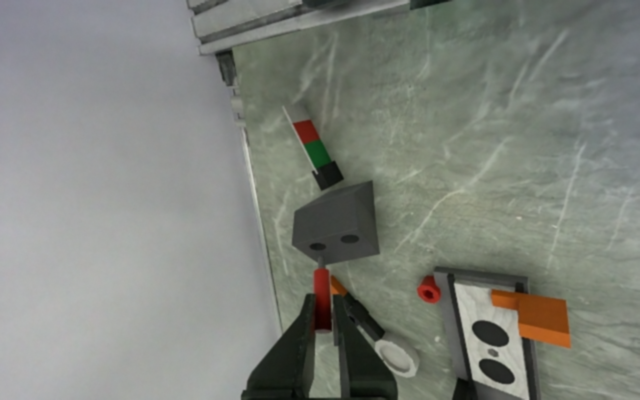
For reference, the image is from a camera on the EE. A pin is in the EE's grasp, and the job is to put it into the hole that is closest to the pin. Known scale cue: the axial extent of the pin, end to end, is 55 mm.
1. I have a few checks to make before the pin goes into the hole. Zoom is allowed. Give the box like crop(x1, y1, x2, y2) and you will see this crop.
crop(260, 220, 360, 320)
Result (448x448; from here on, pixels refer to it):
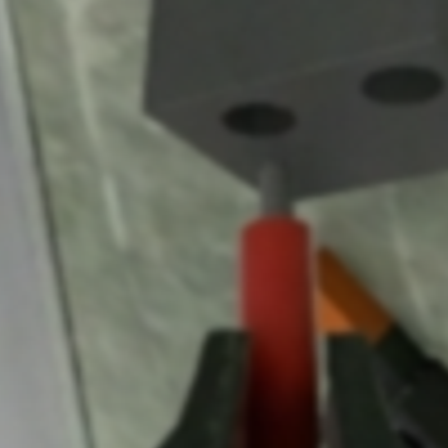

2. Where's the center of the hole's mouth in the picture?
(259, 120)

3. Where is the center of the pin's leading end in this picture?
(276, 162)

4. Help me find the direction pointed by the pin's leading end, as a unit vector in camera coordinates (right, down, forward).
[-0.01, -0.76, 0.65]

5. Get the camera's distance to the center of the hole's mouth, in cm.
21.3 cm

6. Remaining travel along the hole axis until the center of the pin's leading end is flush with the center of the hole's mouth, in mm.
10.4 mm

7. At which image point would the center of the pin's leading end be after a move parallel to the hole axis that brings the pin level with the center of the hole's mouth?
(277, 110)

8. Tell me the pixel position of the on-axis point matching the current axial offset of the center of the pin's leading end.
(258, 172)

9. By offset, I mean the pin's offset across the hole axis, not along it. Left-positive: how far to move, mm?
3.3 mm

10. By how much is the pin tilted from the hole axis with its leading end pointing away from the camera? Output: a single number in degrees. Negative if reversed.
+4

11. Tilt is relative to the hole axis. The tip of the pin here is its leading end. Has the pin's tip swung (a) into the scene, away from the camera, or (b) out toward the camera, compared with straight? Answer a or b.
a

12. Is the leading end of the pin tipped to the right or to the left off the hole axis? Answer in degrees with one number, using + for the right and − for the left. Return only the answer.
-1

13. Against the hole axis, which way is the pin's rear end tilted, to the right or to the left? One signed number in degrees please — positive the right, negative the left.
+1

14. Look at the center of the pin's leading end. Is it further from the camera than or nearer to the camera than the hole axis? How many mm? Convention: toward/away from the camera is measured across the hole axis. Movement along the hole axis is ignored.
4.4 mm nearer

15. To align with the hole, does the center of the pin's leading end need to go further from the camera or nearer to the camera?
Further
